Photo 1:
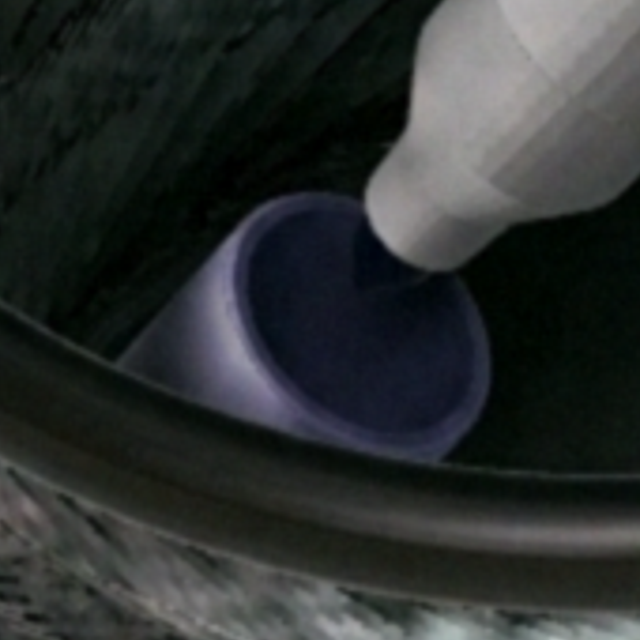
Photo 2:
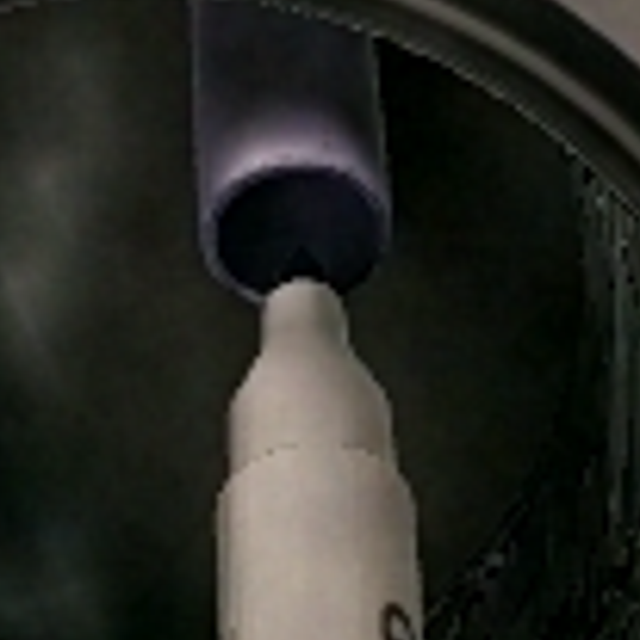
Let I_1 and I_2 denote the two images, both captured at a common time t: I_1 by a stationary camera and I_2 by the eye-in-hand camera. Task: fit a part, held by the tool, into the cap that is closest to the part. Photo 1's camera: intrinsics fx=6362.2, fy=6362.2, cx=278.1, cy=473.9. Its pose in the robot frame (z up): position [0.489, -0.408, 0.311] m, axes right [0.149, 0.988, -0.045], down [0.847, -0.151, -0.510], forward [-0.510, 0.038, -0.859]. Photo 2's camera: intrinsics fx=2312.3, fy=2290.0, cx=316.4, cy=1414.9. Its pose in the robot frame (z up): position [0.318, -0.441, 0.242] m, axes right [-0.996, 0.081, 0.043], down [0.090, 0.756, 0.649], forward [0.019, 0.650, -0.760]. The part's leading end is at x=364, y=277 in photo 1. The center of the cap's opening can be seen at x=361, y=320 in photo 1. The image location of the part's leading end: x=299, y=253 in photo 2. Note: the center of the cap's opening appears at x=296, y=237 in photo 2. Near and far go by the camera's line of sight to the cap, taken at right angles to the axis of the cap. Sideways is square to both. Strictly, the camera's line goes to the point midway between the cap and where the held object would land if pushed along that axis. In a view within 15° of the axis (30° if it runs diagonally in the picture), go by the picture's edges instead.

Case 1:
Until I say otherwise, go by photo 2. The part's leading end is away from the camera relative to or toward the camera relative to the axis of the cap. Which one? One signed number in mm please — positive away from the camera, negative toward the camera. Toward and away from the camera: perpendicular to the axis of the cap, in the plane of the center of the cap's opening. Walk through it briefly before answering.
Photo 2: leading end at x=299, y=253, cap at x=296, y=237
Photo 1: leading end at x=364, y=277, cap at x=361, y=320
Let g be the gap along the axis, d the offset away from photo 2's camera, and s the offset to the right in photo 2
s ≈ 0.1 mm
In photo 2 it looks 1.2 mm out along the axis: 0.71 g + 0.7 d = 1.2
In photo 1 it looks -1.4 mm across the axis (right is positive): 0.72 d - 0.7 s = -1.4
Solving: g = 3.5 mm, d = -1.8 mm
=> -1.8

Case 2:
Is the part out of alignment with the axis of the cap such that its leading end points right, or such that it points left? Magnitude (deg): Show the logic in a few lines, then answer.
Leading end at x=299, y=253
30 mm back along its center line: x=316, y=553
If it were straight, that would be at x=322, y=559
The difference has a component of 5.1 px left
At about 12.89 px/mm, that's 5.1 / 12.89 = 0.4 mm
Its rear end leans asin(0.4 / 30) = 1° that way, so its leading end points right
=> right, 1°

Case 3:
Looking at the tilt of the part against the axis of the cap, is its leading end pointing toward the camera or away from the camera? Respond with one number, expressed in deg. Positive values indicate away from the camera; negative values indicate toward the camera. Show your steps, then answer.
If it were straight, the part would be seen about 46° from end-on
It's seen about 44° from end-on
Its rear end leans 46 - 44 = 2° toward the camera, so its leading end points away from the camera
=> 2

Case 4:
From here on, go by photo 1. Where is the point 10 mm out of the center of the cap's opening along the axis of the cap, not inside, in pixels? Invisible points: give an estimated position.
x=459, y=218

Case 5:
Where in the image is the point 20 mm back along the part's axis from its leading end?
x=560, y=67

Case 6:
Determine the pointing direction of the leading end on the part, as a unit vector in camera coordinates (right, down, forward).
[-0.47, 0.49, 0.74]

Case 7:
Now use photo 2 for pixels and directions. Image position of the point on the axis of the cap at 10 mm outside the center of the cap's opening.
x=303, y=334

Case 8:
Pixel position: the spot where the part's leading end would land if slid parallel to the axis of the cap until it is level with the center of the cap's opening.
x=297, y=219

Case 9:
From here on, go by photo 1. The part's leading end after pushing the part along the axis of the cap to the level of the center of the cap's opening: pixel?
x=330, y=312

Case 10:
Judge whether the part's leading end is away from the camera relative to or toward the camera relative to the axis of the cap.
toward

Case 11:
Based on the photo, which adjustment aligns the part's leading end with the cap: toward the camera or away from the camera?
away
